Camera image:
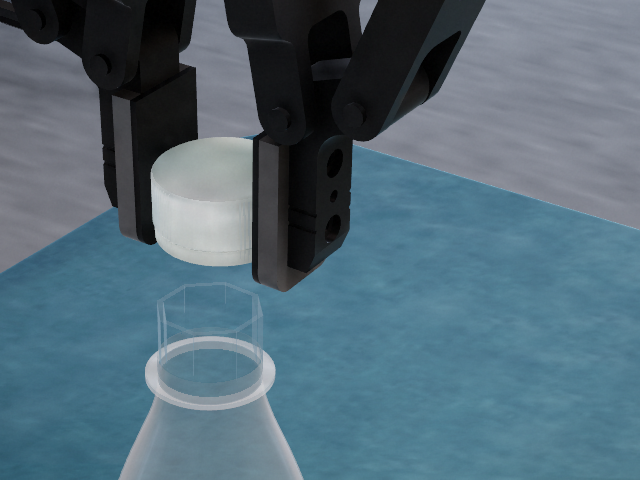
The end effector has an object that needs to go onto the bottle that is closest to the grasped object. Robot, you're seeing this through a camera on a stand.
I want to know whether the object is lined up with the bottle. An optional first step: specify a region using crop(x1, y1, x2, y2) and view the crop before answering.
crop(30, 150, 320, 440)
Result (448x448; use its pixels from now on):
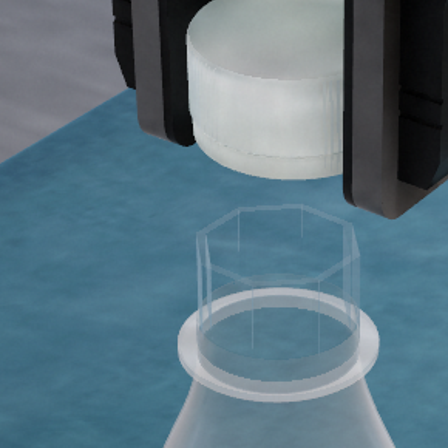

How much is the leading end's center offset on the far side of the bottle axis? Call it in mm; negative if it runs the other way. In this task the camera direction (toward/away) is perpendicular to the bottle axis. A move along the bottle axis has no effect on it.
-7.2

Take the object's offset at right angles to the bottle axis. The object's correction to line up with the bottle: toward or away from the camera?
Away

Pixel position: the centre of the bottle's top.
(277, 244)

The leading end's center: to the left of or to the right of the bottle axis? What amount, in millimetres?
right, 3.2 mm

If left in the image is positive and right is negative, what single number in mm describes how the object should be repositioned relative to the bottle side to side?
+3.2 mm

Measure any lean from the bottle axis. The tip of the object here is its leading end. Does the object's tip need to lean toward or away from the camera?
It needs to lean toward the camera.

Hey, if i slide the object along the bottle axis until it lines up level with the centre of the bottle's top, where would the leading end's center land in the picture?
(298, 268)

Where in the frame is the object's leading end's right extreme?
(402, 124)

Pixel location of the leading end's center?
(298, 127)

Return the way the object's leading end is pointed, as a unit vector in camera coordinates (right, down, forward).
[0.00, 0.86, 0.50]

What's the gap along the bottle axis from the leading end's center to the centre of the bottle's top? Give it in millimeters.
24.0 mm

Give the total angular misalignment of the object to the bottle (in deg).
2 degrees
